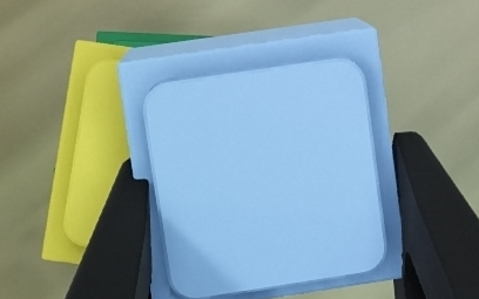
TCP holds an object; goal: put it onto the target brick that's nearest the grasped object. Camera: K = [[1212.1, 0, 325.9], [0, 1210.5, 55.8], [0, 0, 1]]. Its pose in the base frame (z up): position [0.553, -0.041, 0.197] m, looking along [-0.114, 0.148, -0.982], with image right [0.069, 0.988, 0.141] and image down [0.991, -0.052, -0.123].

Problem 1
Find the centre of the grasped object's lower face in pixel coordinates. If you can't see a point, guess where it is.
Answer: (259, 146)

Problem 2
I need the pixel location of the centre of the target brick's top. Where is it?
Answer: (169, 161)

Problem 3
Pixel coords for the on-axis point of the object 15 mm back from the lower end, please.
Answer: (263, 166)

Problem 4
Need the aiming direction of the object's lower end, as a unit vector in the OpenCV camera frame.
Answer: [-0.10, -0.10, 0.99]

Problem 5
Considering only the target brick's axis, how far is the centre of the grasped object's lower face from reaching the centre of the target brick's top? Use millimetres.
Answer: Can't tell exactly when looking along the axis: roughly 0 to 18 mm. A side view would help.

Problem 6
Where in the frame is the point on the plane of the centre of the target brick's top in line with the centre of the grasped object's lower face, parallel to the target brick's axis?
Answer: (255, 147)

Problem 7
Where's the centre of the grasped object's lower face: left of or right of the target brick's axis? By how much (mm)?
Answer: right, 12.1 mm

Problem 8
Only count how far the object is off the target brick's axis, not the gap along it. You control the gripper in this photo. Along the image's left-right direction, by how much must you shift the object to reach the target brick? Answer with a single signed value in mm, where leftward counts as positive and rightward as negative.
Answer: +12.1 mm

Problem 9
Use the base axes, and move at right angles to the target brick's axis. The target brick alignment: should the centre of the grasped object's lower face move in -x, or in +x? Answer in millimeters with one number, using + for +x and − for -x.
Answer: 1.1

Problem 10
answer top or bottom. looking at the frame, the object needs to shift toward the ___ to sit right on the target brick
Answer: bottom

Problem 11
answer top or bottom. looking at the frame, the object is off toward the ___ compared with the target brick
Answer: top

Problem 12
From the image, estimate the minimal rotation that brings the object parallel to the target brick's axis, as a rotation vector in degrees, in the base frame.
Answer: [-3, -12, 0]

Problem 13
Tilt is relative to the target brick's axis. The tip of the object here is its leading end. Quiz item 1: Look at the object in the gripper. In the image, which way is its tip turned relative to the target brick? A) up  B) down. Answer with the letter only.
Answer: A

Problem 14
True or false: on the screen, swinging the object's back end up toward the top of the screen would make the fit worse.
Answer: False

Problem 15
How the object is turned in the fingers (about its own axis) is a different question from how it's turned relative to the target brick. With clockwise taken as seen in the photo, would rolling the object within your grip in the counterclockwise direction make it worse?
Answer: Yes

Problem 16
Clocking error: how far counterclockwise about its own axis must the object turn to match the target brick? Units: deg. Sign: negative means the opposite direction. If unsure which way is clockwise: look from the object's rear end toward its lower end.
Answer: -16

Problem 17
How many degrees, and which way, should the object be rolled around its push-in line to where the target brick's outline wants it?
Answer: 16° clockwise.

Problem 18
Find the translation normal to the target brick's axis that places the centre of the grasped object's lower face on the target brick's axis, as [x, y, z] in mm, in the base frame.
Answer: [1.1, -12.2, 0.0]

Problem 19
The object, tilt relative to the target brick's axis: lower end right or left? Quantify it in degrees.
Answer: right, 2°

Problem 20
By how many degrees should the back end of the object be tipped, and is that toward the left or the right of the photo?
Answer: 2°, toward the right.

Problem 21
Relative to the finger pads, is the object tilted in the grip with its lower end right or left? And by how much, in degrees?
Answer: 0°

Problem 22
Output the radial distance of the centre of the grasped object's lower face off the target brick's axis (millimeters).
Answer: 12.3 mm
